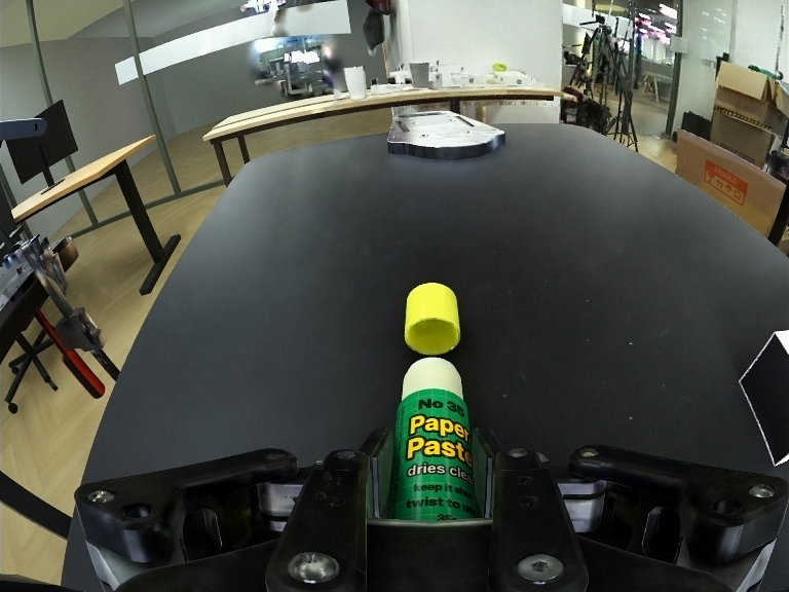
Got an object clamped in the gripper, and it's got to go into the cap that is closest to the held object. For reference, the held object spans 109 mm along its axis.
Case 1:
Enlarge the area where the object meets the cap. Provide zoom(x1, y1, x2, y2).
zoom(280, 232, 640, 592)
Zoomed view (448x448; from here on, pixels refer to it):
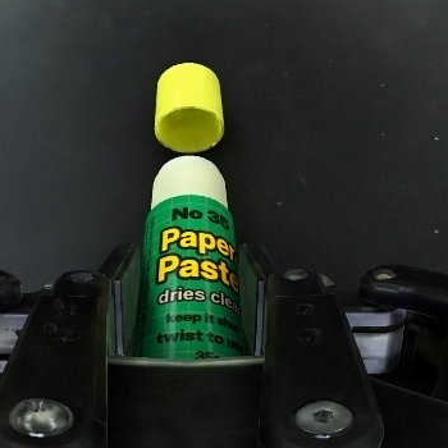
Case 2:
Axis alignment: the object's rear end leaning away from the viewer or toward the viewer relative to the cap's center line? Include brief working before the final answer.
If it were straight, the object would be seen about 54° from end-on
It's seen about 40° from end-on
Its rear end leans 54 - 40 = 14° toward the viewer, so its leading end points away from the viewer
=> Toward
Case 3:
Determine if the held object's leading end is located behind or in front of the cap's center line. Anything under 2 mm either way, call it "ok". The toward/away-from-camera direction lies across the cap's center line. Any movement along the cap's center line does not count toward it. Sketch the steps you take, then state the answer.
Leading end at (189, 180), cap at (189, 130)
Gap along the axis ≈ 29.4 mm
Pushed straight in, it lands at (188, 124)
Its miss has a component of 5.9 px toward the viewer
Scale that way ≈ 1.58 px/mm
Offset = 5.9 / 1.58 = 3.7 mm
=> In front
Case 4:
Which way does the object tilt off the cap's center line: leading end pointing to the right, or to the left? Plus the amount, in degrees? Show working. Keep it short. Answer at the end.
Leading end at (189, 180)
50 mm back along its center line: (189, 286)
If it were straight, that would be at (189, 303)
The difference has a component of 0.0 px to the left
At about 3.25 px/mm, that's 0.0 / 3.25 = 0.0 mm
Its rear end leans asin(0.0 / 50) = 0° that way
=> 0°
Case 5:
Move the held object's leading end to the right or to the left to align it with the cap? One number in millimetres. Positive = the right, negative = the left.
+0.5
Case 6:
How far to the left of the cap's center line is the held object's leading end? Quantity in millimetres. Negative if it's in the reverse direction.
+0.5
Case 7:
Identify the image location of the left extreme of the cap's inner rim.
(157, 131)
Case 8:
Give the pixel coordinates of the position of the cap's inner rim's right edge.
(221, 129)
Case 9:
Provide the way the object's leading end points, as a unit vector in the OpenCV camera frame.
[0.08, -0.46, 0.89]
